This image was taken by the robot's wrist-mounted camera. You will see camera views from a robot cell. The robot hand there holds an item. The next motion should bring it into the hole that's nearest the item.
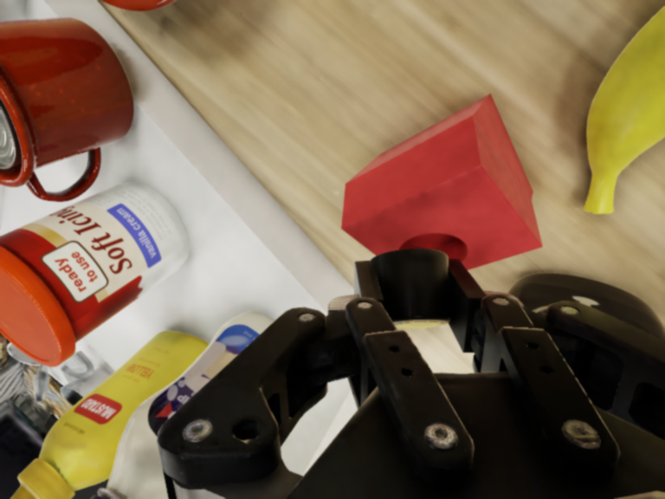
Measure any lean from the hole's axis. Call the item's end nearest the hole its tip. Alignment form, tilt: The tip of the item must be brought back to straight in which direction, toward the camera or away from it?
The tip must be brought back 17° away from the camera.
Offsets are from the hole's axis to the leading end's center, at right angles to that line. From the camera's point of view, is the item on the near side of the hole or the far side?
The near side.
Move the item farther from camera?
Yes
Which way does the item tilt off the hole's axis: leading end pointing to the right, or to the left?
left
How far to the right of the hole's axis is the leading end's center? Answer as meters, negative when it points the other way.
-0.011
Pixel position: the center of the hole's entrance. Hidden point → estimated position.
[432, 253]
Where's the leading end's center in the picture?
[407, 260]
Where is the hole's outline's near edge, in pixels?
[432, 233]
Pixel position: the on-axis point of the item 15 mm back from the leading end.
[411, 296]
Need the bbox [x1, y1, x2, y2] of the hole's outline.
[398, 233, 467, 271]
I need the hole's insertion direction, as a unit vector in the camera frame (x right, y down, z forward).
[0.09, -0.82, 0.56]
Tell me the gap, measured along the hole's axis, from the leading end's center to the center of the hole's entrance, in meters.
0.027 m
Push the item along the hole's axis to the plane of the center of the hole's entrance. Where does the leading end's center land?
[406, 209]
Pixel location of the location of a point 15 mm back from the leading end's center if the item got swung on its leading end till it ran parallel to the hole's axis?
[408, 292]
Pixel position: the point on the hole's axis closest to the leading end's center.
[435, 300]
